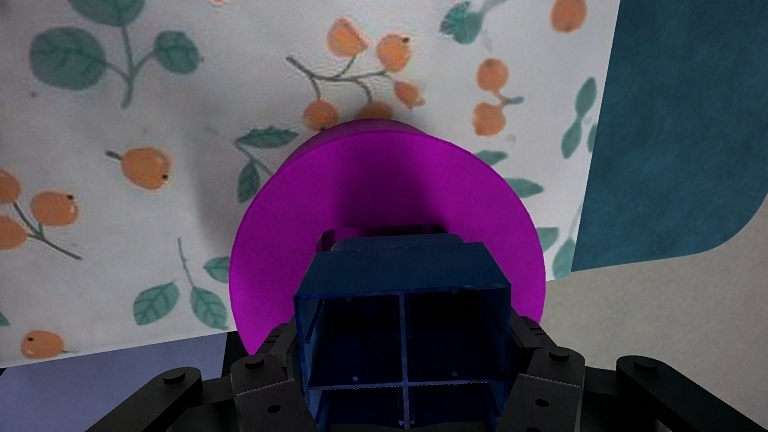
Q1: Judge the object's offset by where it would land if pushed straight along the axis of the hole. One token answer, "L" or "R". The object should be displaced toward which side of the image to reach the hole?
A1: L
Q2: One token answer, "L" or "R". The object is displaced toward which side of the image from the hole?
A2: R
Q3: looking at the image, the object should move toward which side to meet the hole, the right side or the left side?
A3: the left side
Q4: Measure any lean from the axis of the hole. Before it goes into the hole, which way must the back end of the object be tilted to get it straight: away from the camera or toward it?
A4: The back end must be tilted 6° toward the camera.
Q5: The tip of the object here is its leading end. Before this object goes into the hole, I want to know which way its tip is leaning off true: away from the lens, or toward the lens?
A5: Toward the lens
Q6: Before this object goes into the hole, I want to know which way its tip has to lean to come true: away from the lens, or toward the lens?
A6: Away from the lens
